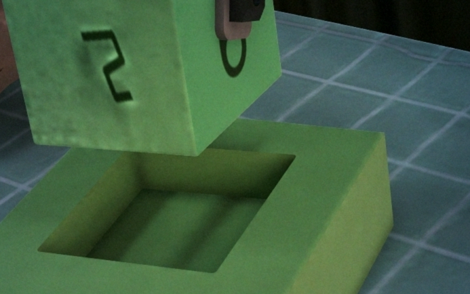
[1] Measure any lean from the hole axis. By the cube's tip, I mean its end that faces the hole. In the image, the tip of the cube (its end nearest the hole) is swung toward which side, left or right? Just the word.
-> left

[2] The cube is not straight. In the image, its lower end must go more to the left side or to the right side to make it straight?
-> right

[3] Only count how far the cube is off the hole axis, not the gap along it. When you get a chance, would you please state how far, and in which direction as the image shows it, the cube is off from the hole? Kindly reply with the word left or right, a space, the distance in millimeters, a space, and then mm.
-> right 4.1 mm

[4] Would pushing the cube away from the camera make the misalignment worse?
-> Yes

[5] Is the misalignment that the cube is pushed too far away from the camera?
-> Yes

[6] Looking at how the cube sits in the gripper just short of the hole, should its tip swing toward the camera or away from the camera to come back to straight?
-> Its tip should swing 6° away from the camera.
